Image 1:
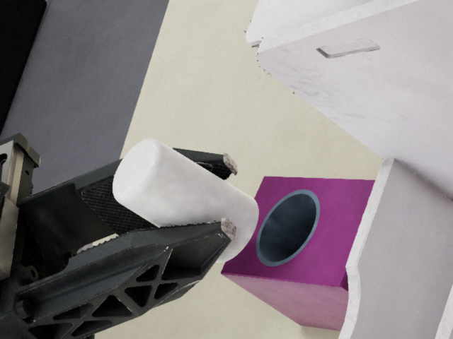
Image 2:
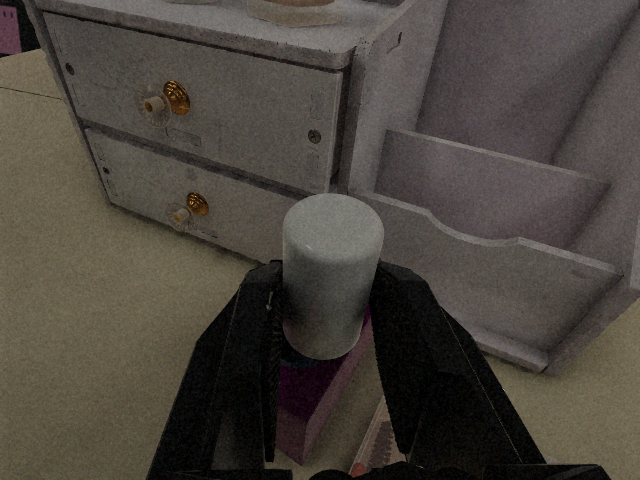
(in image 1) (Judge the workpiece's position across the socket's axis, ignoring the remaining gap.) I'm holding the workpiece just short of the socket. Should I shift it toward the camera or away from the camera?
I should shift it toward the camera.

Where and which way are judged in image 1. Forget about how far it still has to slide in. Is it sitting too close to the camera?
No

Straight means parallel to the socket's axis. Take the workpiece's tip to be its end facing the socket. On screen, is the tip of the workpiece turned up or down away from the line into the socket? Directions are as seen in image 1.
up

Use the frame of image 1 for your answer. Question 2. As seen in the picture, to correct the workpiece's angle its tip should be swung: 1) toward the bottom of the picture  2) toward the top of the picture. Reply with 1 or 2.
1

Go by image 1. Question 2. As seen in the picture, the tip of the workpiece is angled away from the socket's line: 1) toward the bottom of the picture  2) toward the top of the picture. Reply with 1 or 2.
2

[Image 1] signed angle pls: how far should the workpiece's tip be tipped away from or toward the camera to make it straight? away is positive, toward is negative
+2°

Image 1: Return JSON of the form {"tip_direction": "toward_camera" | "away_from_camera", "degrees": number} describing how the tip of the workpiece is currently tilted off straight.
{"tip_direction": "toward_camera", "degrees": 2}

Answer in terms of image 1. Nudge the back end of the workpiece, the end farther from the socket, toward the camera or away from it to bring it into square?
Toward the camera

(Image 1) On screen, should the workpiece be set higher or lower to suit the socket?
higher
